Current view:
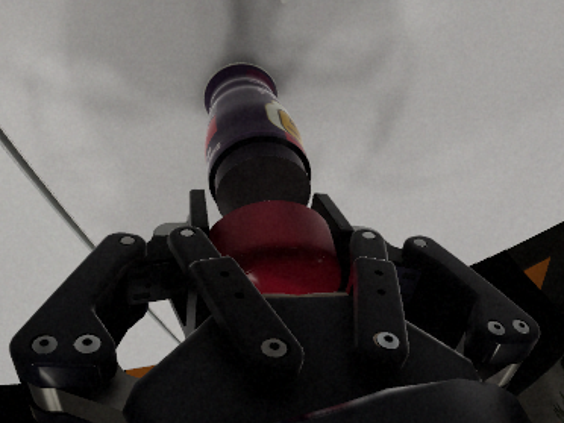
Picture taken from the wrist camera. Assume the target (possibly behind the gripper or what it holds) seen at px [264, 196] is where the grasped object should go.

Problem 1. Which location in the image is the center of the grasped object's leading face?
(267,249)

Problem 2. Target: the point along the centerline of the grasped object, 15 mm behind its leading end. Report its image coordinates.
(272,280)

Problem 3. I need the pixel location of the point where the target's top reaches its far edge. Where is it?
(270,231)

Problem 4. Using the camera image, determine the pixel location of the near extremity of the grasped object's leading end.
(257,201)

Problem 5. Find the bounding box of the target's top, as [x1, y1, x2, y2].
[216, 155, 310, 232]

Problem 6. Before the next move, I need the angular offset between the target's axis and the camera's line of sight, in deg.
39 degrees

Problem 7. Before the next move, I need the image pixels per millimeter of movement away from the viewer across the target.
1.8

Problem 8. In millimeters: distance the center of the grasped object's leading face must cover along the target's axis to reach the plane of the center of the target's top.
28.0 mm

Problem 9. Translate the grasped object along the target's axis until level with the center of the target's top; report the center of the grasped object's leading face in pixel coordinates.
(258,203)

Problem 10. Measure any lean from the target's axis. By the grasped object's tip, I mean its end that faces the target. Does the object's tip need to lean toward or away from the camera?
It needs to lean away from the camera.

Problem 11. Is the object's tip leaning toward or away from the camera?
It's leaning toward the camera.

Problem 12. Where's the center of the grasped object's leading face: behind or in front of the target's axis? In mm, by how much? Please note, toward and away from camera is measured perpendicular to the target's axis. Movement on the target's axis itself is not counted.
behind, 3.3 mm
